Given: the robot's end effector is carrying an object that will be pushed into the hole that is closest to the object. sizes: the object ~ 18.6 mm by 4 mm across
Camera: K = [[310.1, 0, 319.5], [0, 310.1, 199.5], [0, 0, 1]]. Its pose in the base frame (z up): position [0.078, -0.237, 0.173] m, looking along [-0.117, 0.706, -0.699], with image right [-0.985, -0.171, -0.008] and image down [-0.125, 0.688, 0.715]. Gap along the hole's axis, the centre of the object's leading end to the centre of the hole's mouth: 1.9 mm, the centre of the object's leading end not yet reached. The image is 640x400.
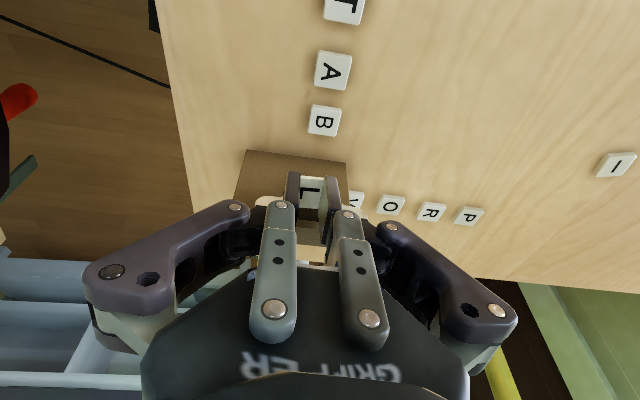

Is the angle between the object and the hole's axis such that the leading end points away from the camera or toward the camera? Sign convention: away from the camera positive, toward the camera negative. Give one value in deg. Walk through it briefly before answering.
Leading end at (306, 206)
10 mm back along its center line: (308, 191)
If it were straight, that would be at (308, 194)
The difference has a component of 4.3 px away from the camera
At about 1.23 px/mm, that's 4.3 / 1.23 = 3.5 mm
Its tail end leans asin(3.5 / 10) = 20° that way, so its leading end points toward the camera
So: -20

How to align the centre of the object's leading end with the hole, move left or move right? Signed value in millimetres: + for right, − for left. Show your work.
Leading end at (306, 206), hole at (312, 215)
Gap along the axis ≈ 1.9 mm
Pushed straight in, it lands at (305, 209)
Its miss has a component of 8.0 px left
Scale that way ≈ 1.71 px/mm
Offset = 8.0 / 1.71 = 4.7 mm
So: 4.7

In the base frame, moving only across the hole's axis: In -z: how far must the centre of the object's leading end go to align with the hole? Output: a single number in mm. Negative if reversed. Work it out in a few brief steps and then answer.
Move right ≈ 4.7 mm, along [-0.99, 0.00, 0.13]
Move away from the camera ≈ -3.5 mm, along [-0.13, 0.00, -0.99]
z: 4.7 × 0.13 + -3.5 × -0.99 = 4.1 mm
So: -4.1

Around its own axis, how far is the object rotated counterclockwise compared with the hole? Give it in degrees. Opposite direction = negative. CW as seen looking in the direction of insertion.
7

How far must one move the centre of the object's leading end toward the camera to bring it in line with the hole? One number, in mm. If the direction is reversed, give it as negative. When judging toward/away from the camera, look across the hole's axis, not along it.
3.5

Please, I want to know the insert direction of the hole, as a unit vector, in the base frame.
[0.00, 1.00, 0.00]

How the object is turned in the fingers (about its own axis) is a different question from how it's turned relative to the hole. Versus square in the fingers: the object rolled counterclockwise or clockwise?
Counterclockwise

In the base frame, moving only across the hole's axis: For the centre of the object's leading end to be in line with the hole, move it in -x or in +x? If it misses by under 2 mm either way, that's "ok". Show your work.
Move right ≈ 4.7 mm, along [-0.99, 0.00, 0.13]
Move away from the camera ≈ -3.5 mm, along [-0.13, 0.00, -0.99]
x: 4.7 × -0.99 + -3.5 × -0.13 = -4.2 mm
So: -x

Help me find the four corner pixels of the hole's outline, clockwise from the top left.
(292, 206), (332, 211), (332, 223), (291, 218)

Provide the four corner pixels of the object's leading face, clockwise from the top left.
(289, 204), (320, 206), (322, 209), (290, 207)

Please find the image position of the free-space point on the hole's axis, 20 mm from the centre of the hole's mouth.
(318, 190)
